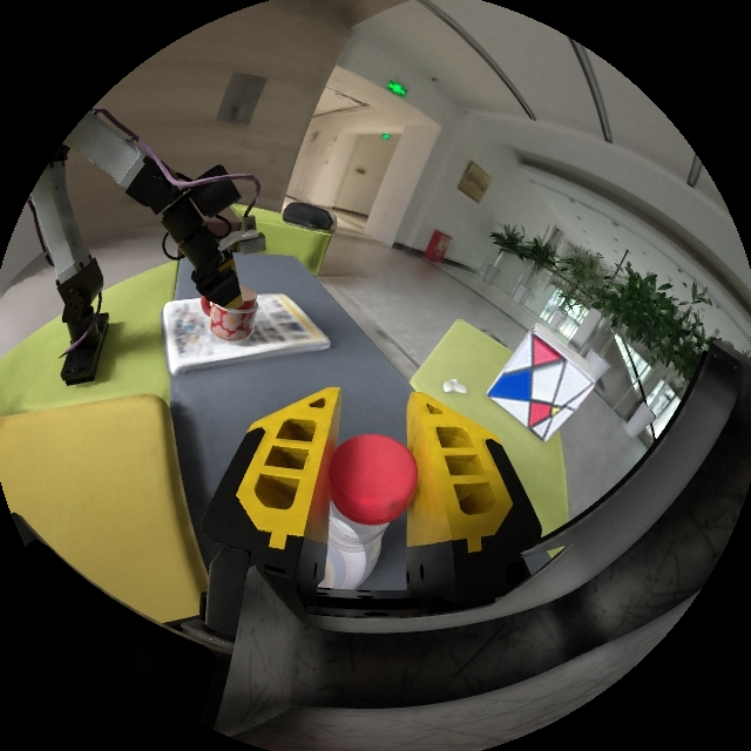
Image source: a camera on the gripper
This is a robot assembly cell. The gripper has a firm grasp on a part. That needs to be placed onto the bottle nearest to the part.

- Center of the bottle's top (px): (360, 507)
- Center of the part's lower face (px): (370, 489)
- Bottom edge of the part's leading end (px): (370, 525)
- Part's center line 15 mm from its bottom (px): (373, 467)
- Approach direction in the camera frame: [-0.34, 0.75, 0.57]
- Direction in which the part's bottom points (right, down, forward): [-0.08, 0.80, 0.59]
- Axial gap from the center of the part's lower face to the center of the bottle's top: 13.0 mm
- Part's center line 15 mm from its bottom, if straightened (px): (385, 469)
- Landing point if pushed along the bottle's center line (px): (360, 502)
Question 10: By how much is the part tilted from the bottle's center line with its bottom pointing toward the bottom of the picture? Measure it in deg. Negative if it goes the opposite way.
1.0
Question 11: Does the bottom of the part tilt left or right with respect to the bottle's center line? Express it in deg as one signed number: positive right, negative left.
15.0
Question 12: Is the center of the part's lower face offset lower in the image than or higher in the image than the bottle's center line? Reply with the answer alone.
Higher
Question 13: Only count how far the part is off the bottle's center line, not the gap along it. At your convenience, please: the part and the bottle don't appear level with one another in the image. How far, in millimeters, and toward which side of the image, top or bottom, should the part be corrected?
Toward the bottom, 2.5 mm
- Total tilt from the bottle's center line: 15.0°
